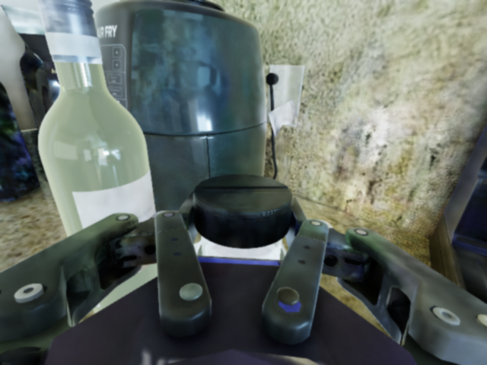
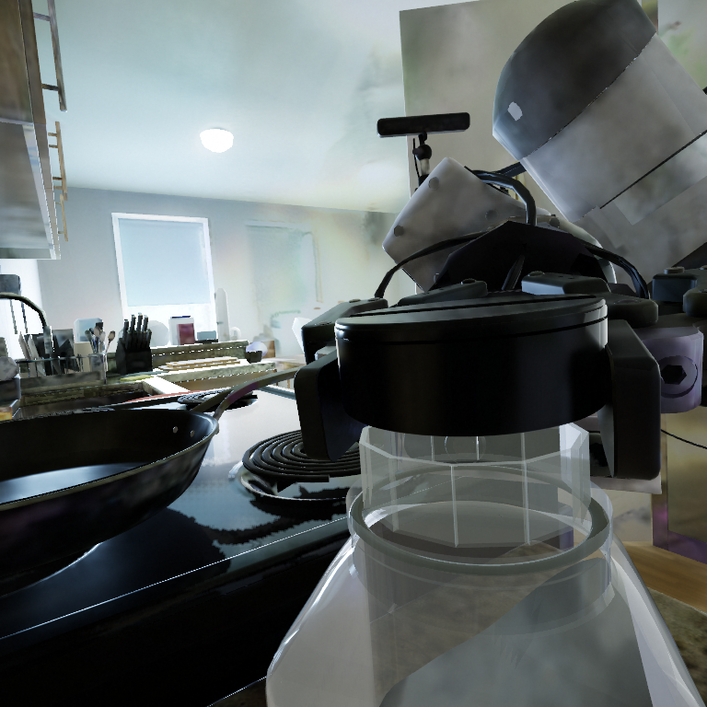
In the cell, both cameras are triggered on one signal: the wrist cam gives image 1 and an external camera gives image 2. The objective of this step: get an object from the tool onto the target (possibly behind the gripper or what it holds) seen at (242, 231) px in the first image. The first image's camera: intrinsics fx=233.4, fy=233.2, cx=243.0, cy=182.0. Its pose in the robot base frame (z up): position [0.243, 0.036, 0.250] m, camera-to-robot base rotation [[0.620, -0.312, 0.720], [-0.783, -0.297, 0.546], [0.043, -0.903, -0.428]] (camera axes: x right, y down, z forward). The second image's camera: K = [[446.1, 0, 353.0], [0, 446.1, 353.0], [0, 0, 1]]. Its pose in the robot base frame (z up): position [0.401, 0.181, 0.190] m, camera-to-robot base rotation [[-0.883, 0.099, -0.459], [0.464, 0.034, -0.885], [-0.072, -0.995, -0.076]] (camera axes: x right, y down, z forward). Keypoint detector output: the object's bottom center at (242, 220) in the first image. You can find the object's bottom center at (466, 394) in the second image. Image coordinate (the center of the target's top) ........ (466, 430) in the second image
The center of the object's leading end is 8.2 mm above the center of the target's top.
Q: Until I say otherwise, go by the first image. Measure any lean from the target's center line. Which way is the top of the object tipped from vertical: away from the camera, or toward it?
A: away

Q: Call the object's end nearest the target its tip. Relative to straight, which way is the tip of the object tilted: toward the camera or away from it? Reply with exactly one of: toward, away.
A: toward

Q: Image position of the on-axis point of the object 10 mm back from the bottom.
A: (242, 204)

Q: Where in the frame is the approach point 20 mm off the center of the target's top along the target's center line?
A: (243, 202)

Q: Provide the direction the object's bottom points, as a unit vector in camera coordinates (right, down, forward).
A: [-0.04, 0.93, 0.35]

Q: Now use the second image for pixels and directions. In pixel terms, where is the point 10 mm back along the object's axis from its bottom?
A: (463, 350)

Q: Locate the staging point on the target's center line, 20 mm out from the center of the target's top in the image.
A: (461, 341)

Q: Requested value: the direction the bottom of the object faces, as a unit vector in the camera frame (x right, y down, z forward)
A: [0.10, 0.98, 0.15]

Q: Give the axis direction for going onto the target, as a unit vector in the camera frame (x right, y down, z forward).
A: [0.07, 0.99, 0.08]

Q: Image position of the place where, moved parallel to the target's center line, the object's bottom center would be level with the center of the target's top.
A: (468, 430)

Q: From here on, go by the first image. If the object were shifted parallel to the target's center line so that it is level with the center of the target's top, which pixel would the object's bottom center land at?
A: (241, 231)
